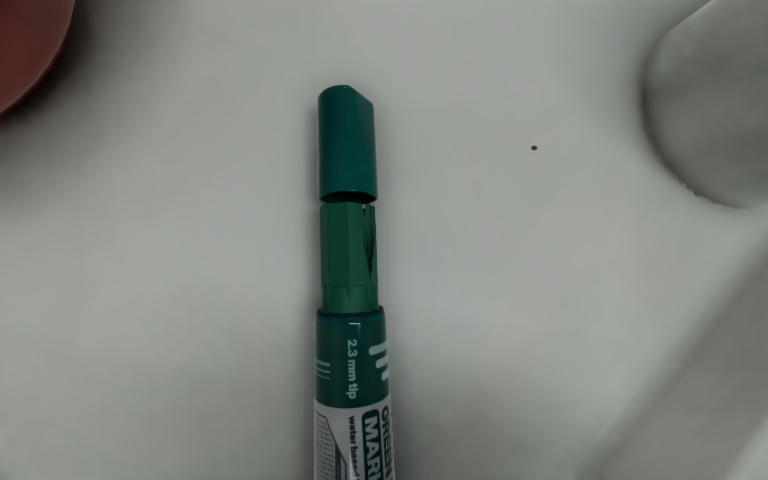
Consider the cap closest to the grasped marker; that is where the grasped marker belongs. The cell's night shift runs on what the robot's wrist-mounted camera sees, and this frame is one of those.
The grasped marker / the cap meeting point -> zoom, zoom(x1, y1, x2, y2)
zoom(200, 150, 470, 420)
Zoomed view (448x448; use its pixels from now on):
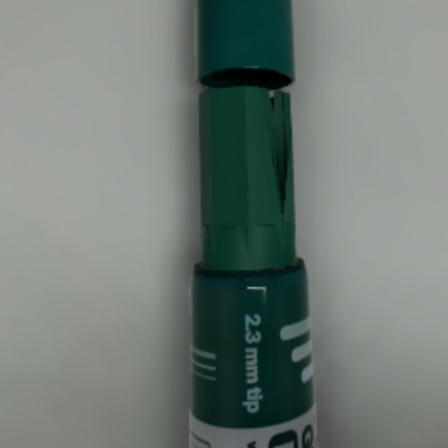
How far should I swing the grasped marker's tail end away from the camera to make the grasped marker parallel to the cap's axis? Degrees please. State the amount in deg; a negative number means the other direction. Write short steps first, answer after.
If it were straight, the grasped marker would be seen about 78° from end-on
It's seen about 81° from end-on
Its tail end leans 81 - 78 = 3° farther from the camera, so its leading end points closer to the camera
Answer: -3
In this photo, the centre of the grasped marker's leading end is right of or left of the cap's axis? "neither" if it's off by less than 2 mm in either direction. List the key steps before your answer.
Leading end at (245, 94), cap at (245, 81)
Gap along the axis ≈ 3.4 mm
Pushed straight in, it lands at (244, 74)
Its miss has a component of 1.0 px left
Scale that way ≈ 5.71 px/mm
Offset = 1.0 / 5.71 = 0.2 mm
Answer: neither
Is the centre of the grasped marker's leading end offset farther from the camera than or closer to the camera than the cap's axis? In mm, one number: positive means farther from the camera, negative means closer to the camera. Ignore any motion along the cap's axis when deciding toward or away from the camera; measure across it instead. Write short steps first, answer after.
Leading end at (245, 94), cap at (245, 81)
Gap along the axis ≈ 3.4 mm
Pushed straight in, it lands at (244, 74)
Its miss has a component of 6.6 px closer to the camera
Scale that way ≈ 1.39 px/mm
Offset = 6.6 / 1.39 = 4.7 mm
Answer: -4.7
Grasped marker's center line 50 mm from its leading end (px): (253, 393)
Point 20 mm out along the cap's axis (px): (248, 192)
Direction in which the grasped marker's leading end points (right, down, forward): [-0.03, -1.00, 0.06]
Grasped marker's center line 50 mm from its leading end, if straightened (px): (251, 399)
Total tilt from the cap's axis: 3°
